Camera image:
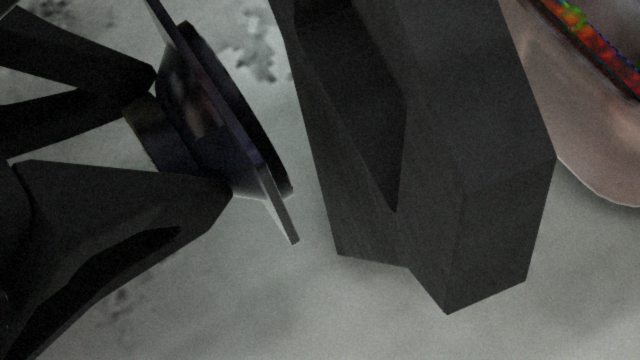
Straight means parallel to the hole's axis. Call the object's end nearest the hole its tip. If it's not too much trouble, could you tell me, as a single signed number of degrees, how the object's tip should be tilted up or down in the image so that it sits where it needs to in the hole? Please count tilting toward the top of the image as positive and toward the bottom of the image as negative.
-10°
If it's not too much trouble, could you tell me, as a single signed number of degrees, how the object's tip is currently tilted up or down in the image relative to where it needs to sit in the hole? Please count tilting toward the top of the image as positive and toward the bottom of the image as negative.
+10°
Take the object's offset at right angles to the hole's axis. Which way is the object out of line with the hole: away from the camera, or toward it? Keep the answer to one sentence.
It is out of line away from the camera.
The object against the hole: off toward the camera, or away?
away
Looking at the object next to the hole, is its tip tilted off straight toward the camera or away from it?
Its tip is tilted off toward the camera.
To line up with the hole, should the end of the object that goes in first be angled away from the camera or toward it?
away
